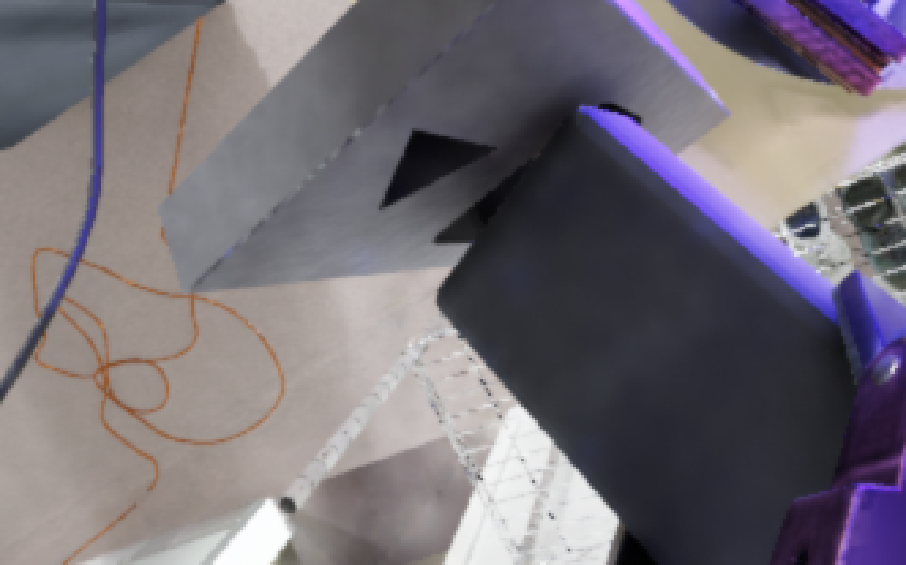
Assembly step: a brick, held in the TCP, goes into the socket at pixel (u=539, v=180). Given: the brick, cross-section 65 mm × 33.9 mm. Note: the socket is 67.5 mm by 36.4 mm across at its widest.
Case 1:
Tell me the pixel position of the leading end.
(524, 199)
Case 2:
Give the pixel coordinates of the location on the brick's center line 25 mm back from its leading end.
(593, 266)
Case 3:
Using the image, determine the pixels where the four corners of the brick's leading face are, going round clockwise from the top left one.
(571, 100), (614, 110), (489, 273), (426, 295)
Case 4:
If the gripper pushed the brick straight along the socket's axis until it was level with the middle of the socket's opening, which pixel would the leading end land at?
(509, 173)
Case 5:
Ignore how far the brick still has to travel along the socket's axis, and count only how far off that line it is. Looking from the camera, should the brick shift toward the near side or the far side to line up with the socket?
Far side
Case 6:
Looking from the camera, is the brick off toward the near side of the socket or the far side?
Near side
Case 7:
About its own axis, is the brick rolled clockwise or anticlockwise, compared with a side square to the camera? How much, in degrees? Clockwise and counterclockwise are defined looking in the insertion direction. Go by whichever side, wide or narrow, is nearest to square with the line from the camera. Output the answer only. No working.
21.0° anticlockwise
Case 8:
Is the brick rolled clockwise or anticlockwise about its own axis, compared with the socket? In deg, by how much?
2.6° anticlockwise
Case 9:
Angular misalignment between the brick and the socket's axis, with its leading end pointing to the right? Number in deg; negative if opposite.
-14.7
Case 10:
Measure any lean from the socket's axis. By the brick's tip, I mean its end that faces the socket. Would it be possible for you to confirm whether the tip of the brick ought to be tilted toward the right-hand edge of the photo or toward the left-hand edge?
It ought to be tilted toward the right-hand edge.
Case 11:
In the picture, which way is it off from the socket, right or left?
left
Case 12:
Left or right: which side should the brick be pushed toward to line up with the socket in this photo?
right
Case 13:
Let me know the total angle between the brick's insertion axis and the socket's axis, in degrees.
14.7
